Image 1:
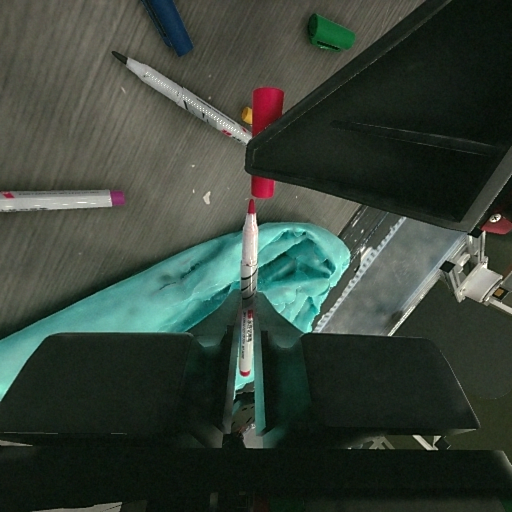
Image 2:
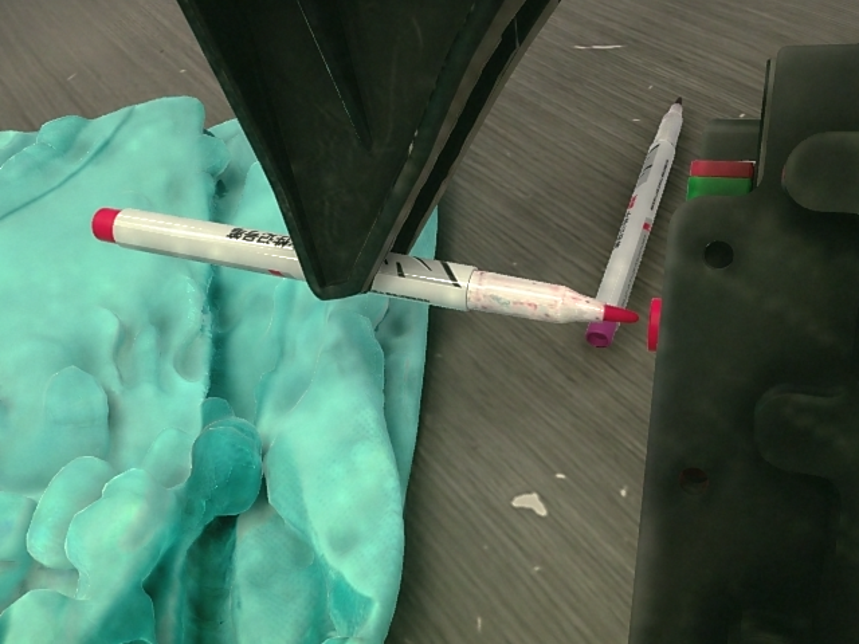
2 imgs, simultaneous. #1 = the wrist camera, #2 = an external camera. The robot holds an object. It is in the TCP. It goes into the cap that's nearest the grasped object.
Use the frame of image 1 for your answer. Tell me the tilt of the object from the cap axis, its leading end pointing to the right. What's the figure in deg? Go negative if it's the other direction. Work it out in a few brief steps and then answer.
Leading end at (251, 198)
50 mm back along its center line: (248, 282)
If it were straight, that would be at (249, 277)
The difference has a component of 0.2 px to the left
At about 1.66 px/mm, that's 0.2 / 1.66 = 0.1 mm
Its back end leans asin(0.1 / 50) = 0° that way
So: 0

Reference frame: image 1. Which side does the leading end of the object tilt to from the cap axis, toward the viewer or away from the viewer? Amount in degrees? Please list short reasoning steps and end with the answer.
Leading end at (251, 198)
50 mm back along its center line: (248, 282)
If it were straight, that would be at (249, 277)
The difference has a component of 5.3 px toward the viewer
At about 1.09 px/mm, that's 5.3 / 1.09 = 4.9 mm
Its back end leans asin(4.9 / 50) = 6° that way, so its leading end points away from the viewer
So: away, 6°

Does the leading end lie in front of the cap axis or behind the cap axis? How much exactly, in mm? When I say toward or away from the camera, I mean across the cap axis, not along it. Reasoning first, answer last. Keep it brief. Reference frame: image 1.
Image 1: leading end at (251, 198), cap at (262, 194)
Image 2: leading end at (638, 318), cap at (650, 324)
Let g be the gap along the axis, d the offset away from image 1's camera, and s the offset to the right in image 1
s ≈ -4.9 mm
In image 1 it looks 2.3 mm out along the axis: 0.94 g - 0.34 d - 0.01 s = 2.3
In image 2 it looks -1.1 mm across the axis (down is positive): 0.95 d + 0.31 s = -1.1
Solving: g = 2.6 mm, d = 0.4 mm
So: behind, 0.4 mm

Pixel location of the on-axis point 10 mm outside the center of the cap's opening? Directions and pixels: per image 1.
(260, 213)

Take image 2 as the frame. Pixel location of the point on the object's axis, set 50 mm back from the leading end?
(413, 278)

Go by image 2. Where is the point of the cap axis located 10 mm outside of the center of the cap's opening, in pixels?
(599, 320)

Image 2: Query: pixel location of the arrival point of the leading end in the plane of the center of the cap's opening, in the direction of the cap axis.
(651, 319)

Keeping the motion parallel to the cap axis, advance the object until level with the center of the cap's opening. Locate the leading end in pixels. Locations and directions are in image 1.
(252, 193)

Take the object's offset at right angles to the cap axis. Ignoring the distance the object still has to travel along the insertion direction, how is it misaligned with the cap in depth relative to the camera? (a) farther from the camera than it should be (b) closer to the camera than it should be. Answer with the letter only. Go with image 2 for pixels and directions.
a

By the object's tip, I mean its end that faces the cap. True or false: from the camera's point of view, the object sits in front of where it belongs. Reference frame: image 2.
False
